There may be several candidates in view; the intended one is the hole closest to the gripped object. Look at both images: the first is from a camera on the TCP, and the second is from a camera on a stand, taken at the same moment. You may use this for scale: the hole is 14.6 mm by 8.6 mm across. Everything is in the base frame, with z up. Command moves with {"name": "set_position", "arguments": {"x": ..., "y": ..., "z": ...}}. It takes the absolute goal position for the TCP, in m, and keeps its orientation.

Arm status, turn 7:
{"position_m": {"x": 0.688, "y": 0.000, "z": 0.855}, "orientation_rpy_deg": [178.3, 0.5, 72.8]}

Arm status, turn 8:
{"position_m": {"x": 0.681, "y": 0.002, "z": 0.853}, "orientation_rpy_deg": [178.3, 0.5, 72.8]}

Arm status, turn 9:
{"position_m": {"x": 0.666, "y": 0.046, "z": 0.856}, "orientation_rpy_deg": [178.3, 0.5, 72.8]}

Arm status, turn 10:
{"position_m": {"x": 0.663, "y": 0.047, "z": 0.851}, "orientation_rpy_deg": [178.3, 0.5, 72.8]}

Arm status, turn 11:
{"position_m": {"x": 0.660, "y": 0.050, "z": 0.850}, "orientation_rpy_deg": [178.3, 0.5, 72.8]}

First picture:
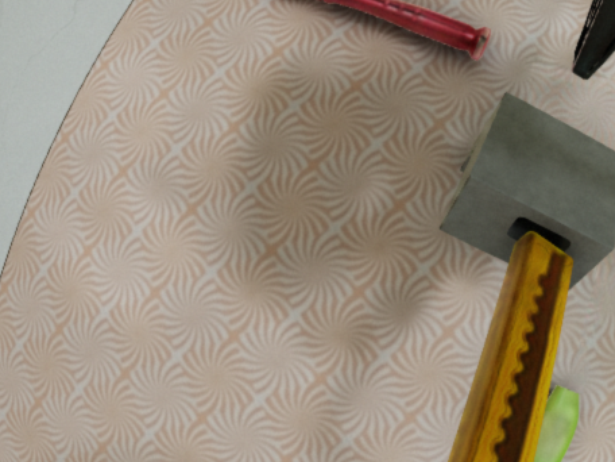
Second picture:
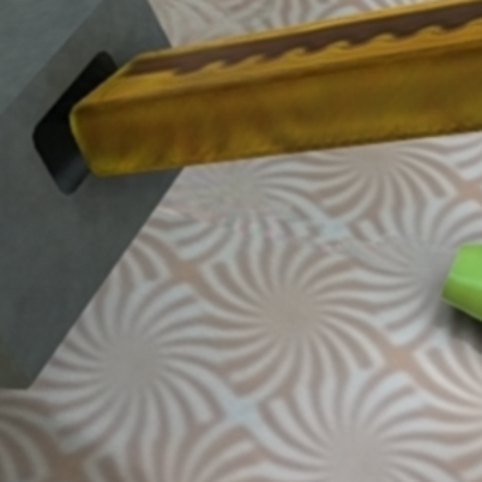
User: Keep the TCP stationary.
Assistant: {"name": "set_position", "arguments": {"x": 0.660, "y": 0.050, "z": 0.850}}
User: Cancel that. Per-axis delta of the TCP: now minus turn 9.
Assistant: {"x": -0.006, "y": 0.004, "z": -0.006}
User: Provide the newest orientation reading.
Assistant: [178.3, 0.5, 72.8]
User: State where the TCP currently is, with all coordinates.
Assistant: {"x": 0.660, "y": 0.050, "z": 0.850}
